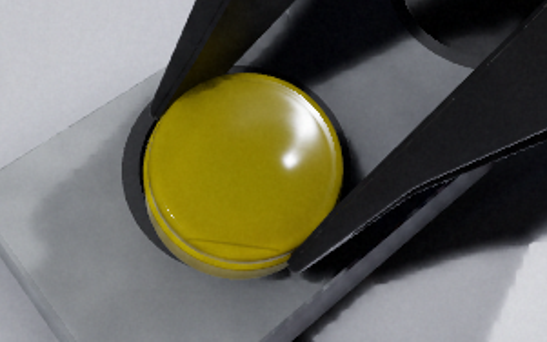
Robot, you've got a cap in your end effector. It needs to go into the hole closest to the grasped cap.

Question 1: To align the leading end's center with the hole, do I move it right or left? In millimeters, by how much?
0.9 mm left
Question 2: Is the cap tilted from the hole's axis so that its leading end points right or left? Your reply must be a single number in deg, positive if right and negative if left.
-4
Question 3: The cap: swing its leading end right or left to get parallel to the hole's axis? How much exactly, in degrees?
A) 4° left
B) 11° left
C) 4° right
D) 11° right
C
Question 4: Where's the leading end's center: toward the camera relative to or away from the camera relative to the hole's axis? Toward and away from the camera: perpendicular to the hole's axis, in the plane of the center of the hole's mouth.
Toward
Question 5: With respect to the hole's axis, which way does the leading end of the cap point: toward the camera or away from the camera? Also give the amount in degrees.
7° away
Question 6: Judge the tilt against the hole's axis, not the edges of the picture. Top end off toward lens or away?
toward
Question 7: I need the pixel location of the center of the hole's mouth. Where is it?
[238, 162]
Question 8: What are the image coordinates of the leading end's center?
[240, 184]
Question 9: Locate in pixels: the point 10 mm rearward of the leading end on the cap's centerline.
[245, 169]
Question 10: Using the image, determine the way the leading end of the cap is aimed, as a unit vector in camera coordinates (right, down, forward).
[-0.22, 0.49, 0.85]
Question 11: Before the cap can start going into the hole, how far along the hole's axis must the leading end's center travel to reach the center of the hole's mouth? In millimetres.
4.0 mm
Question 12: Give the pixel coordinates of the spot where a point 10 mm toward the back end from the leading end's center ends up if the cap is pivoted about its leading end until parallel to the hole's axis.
[242, 163]
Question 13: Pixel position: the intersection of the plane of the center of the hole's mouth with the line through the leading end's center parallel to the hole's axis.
[239, 191]
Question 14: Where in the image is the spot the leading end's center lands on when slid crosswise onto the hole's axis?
[239, 154]
